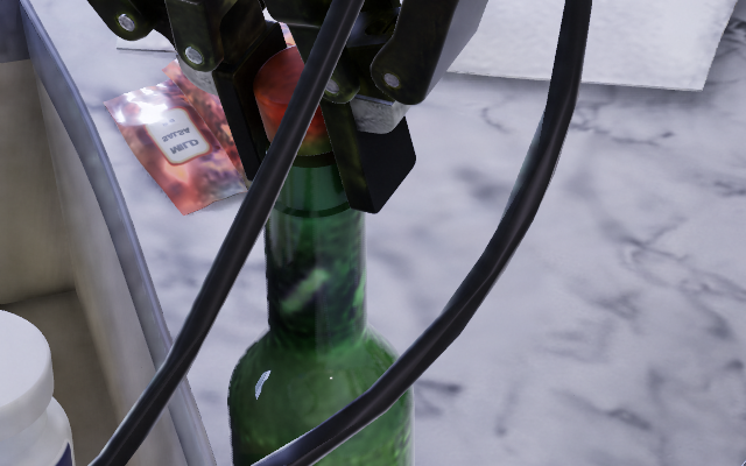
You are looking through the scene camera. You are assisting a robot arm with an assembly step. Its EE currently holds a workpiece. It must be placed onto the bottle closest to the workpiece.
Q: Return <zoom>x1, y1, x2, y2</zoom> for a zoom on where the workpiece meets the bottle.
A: <zoom>210, 20, 420, 230</zoom>
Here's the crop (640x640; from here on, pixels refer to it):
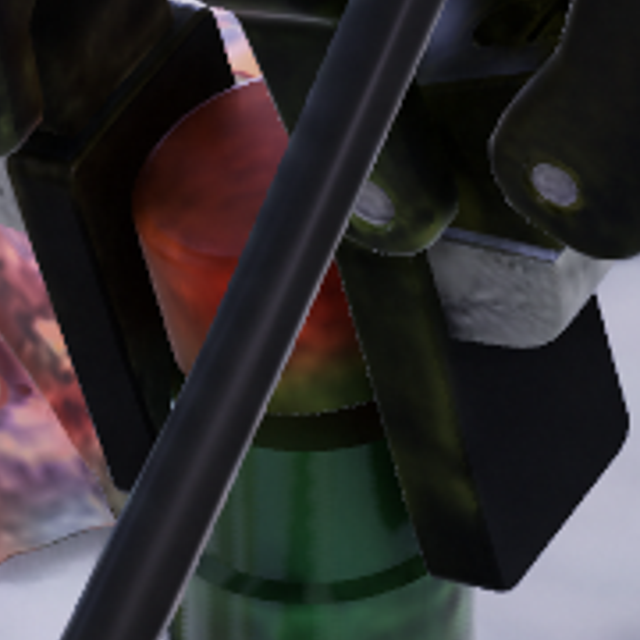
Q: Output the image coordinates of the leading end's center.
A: x=331, y=310
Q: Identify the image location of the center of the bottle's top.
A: x=311, y=367
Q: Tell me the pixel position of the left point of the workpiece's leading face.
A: x=171, y=341
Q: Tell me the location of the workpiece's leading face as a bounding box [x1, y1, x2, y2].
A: [172, 206, 490, 418]
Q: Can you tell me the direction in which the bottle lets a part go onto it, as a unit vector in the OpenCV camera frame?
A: [0.01, 0.80, 0.61]
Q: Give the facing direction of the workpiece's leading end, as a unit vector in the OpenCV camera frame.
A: [0.21, 0.73, 0.65]
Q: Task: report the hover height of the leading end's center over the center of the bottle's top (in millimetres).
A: 4 mm
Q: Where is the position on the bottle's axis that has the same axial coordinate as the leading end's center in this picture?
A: x=309, y=326
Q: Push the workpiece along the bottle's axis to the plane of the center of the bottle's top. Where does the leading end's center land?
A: x=332, y=352
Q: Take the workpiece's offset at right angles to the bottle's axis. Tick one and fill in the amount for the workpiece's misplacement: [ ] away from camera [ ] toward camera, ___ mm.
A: Away from camera, 2 mm
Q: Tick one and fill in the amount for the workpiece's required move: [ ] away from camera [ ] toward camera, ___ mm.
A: Toward camera, 2 mm
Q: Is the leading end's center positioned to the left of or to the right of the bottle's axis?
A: Right
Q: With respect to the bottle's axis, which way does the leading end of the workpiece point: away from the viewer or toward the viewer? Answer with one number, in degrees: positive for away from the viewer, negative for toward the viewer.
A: 4
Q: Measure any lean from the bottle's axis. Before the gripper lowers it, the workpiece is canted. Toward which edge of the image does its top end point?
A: Left
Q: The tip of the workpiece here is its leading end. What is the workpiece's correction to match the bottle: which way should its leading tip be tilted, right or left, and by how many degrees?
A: Left, 11 degrees
